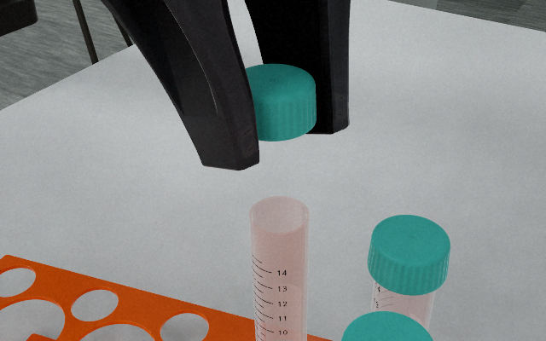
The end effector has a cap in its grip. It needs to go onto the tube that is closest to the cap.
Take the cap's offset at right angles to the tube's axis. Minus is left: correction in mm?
1 mm

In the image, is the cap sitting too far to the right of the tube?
No

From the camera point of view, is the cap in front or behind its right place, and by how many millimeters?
In front, 1 mm

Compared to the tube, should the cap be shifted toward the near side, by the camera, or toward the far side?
Toward the far side, 1 mm.
